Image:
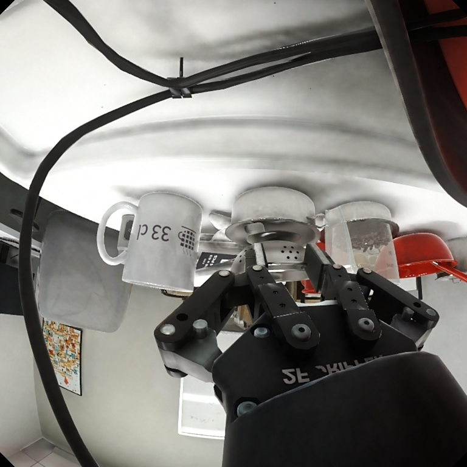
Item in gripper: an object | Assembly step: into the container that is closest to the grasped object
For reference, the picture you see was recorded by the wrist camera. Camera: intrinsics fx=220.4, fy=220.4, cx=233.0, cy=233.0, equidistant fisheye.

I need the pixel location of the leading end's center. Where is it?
(273, 238)

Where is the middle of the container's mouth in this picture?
(272, 237)

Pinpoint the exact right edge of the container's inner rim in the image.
(315, 238)

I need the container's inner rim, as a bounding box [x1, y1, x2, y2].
[229, 220, 316, 248]

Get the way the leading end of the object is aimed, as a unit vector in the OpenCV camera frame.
[0.02, -0.96, 0.30]

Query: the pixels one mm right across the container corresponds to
1.0

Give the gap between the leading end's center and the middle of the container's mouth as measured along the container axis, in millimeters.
2 mm

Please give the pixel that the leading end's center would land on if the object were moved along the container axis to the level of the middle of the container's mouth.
(273, 236)

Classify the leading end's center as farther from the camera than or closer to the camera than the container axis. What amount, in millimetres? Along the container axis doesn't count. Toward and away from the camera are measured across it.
Unclear from this view: somewhere between 7 mm closer and 8 mm farther. I'd look again from closer, or from another side.

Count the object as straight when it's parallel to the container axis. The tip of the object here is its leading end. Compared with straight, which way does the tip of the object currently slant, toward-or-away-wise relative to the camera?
Toward the camera

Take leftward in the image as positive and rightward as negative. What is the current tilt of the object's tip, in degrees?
3°

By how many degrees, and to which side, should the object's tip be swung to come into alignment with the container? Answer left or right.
3 degrees, right
